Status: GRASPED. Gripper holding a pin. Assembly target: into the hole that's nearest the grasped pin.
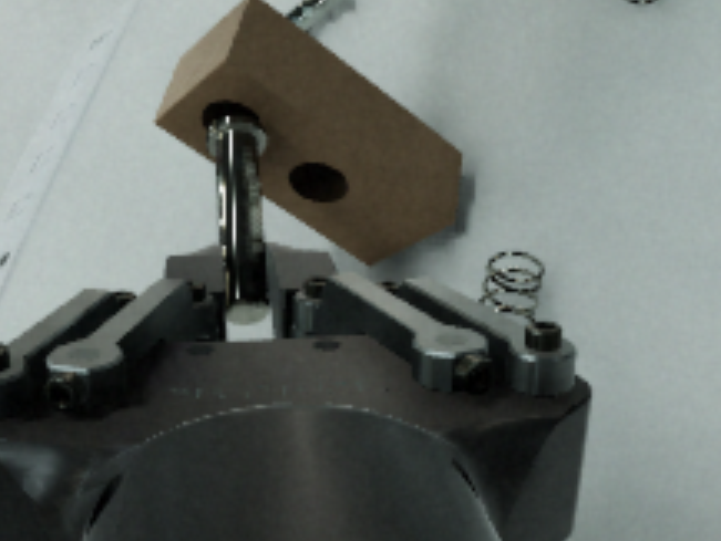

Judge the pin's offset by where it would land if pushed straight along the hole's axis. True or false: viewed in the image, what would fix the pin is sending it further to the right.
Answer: False
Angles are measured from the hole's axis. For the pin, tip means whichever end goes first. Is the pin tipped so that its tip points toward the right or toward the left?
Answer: Its tip points toward the left.
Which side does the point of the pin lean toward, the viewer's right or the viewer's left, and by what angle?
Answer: The viewer's left, 15.8°
